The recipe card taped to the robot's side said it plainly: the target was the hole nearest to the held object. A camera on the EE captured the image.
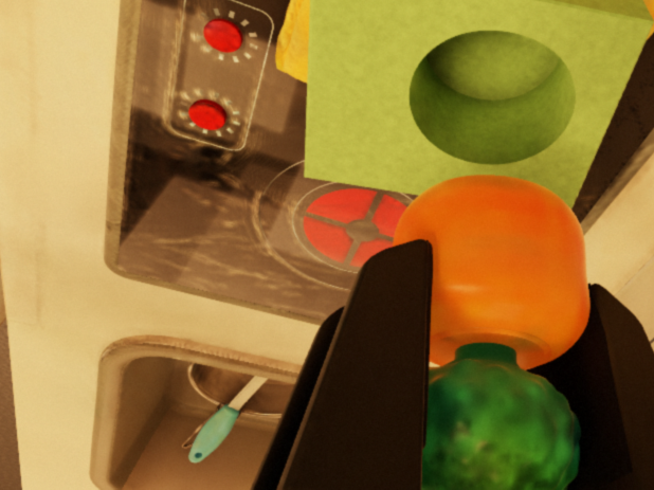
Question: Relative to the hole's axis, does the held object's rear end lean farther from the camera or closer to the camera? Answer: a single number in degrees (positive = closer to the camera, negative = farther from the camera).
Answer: -11

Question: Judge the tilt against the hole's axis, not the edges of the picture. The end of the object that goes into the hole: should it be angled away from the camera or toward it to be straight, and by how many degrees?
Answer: Away from the camera, 11°

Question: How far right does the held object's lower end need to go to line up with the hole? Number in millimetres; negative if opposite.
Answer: 0.2

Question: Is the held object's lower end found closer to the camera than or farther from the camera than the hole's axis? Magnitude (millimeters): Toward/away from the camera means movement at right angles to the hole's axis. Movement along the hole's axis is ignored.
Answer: 7.0 mm farther

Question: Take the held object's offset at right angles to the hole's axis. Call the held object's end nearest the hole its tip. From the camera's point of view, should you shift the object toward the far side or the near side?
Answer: The near side

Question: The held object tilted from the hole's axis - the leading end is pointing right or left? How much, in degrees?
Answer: 1° right

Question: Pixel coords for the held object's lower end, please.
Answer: (489, 219)

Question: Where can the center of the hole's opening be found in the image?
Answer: (492, 102)

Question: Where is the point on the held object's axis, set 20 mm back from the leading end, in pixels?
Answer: (486, 320)

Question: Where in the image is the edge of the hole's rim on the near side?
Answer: (493, 28)

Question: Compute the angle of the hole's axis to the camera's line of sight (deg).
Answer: 36

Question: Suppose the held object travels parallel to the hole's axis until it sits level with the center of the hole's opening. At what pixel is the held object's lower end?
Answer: (491, 125)
